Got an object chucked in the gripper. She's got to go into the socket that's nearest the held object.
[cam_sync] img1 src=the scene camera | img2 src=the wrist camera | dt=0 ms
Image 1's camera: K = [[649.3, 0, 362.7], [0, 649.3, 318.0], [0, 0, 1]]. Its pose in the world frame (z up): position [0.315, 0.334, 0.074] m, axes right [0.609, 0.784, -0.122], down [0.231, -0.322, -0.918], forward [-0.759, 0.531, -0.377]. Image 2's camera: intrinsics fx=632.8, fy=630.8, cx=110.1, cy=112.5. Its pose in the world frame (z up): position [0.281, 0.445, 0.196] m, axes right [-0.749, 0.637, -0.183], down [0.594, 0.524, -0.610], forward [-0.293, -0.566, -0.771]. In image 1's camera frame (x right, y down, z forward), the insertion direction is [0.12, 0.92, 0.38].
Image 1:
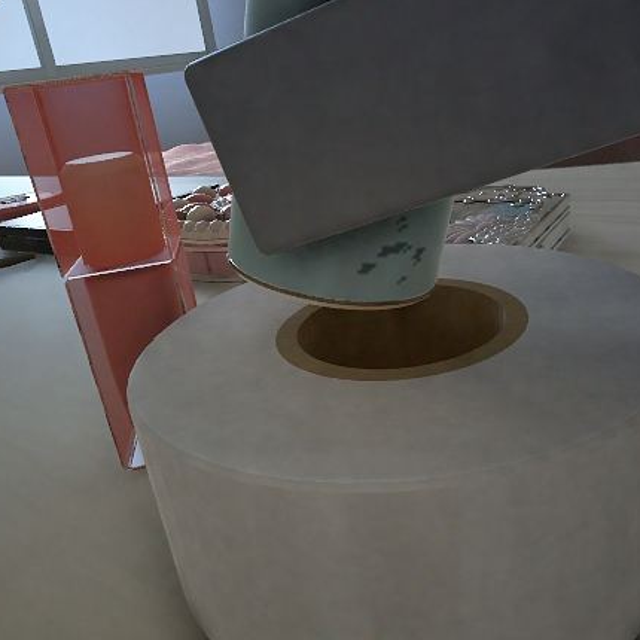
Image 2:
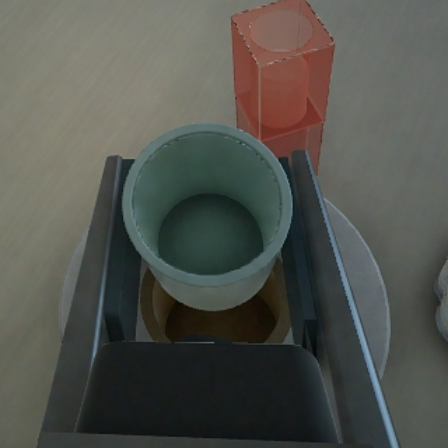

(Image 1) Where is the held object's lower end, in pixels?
(332, 272)

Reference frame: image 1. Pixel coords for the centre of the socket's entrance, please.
(399, 321)

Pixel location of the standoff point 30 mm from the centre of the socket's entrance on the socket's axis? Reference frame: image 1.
(378, 128)

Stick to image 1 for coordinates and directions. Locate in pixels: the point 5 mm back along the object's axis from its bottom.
(336, 241)

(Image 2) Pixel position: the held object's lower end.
(209, 246)

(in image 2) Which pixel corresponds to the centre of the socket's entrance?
(215, 295)

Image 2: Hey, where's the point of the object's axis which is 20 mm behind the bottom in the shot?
(208, 230)

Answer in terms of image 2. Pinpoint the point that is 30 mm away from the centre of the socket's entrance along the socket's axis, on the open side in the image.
(208, 244)

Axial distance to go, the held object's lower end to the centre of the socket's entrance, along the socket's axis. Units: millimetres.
9 mm

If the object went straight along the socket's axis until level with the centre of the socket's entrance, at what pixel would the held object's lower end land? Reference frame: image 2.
(212, 262)

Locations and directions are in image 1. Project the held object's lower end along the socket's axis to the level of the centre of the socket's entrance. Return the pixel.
(340, 326)

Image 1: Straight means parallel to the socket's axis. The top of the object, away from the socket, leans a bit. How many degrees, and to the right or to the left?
16° to the right

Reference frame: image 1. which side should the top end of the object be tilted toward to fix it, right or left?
left

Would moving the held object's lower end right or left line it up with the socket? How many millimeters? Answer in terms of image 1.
10 mm right

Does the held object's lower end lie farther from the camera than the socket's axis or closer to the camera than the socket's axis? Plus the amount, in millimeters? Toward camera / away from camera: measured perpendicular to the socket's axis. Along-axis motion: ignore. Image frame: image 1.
1 mm farther

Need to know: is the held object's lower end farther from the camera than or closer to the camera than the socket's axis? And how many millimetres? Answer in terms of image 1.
1 mm farther
